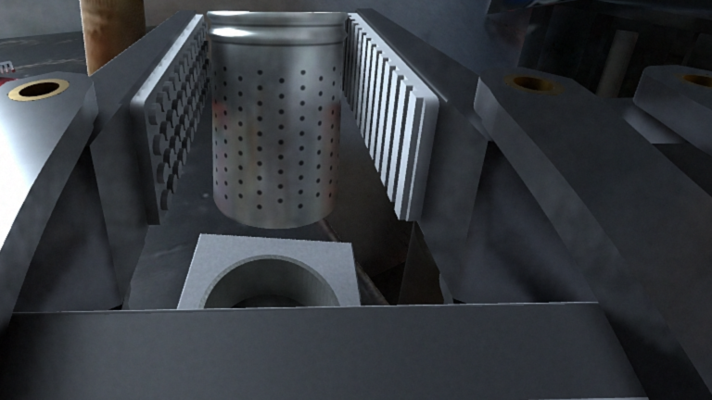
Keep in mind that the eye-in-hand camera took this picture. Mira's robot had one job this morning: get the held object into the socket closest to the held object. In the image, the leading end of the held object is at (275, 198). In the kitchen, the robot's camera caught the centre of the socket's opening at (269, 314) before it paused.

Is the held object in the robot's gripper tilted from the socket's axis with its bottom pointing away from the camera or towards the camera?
towards
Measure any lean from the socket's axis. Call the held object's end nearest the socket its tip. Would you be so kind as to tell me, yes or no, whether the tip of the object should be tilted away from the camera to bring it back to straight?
Yes
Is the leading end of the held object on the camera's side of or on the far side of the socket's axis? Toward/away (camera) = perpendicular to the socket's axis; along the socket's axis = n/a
far side
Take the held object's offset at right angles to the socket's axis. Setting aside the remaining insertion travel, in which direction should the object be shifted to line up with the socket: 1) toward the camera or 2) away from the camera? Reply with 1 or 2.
1
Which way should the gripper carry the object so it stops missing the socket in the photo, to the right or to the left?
It should carry it to the left.
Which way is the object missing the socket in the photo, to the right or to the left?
It's missing it to the right.
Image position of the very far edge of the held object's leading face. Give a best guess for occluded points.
(275, 173)
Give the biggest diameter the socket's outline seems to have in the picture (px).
136 px
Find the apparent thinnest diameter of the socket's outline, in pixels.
133 px
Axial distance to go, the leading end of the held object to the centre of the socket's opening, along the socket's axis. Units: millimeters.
37 mm
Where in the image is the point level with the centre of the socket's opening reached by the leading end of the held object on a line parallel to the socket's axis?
(273, 288)
